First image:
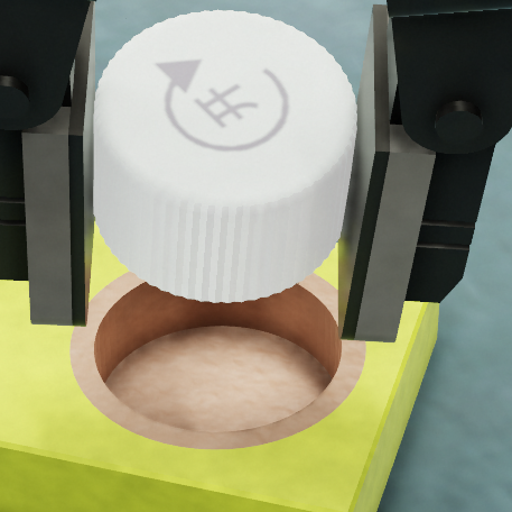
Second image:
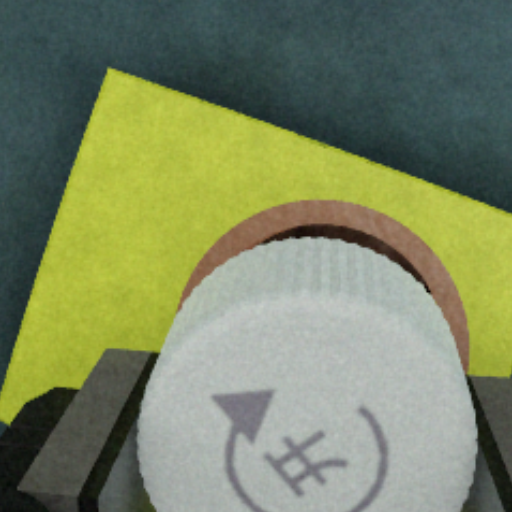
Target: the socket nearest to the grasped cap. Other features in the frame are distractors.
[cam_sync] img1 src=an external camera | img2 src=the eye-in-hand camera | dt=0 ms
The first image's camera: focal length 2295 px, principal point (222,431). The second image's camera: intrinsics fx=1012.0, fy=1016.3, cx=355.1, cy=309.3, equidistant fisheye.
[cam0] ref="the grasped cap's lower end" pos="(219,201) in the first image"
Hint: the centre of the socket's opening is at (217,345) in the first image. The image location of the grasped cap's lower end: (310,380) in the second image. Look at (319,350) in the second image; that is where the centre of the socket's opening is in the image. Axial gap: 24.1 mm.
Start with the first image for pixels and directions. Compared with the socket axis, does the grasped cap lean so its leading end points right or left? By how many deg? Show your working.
Leading end at (219,201)
10 mm back along its center line: (223,149)
If it were straight, that would be at (218,136)
The difference has a component of 4.9 px right
At about 8.23 px/mm, that's 4.9 / 8.23 = 0.6 mm
Its tail end leans asin(0.6 / 10) = 3° that way, so its leading end points left
Final answer: left, 3°

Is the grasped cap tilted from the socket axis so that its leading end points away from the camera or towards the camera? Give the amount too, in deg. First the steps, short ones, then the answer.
If it were straight, the grasped cap would be seen about 52° from end-on
It's seen about 39° from end-on
Its tail end leans 52 - 39 = 13° towards the camera, so its leading end points away from the camera
Final answer: away, 13°

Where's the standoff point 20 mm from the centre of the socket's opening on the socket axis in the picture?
(215,227)

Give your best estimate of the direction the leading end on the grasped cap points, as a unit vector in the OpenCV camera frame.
[-0.05, 0.54, 0.84]

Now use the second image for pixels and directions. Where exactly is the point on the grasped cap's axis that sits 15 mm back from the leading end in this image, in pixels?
(307,442)

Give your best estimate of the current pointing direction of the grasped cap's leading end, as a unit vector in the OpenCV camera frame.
[-0.02, -0.32, 0.95]

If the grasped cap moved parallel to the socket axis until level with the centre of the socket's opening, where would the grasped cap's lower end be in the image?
(323,350)

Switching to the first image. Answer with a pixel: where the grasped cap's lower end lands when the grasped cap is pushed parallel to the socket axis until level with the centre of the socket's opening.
(221,345)

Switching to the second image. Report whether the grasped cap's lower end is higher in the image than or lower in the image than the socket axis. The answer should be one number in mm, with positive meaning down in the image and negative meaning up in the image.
0.0
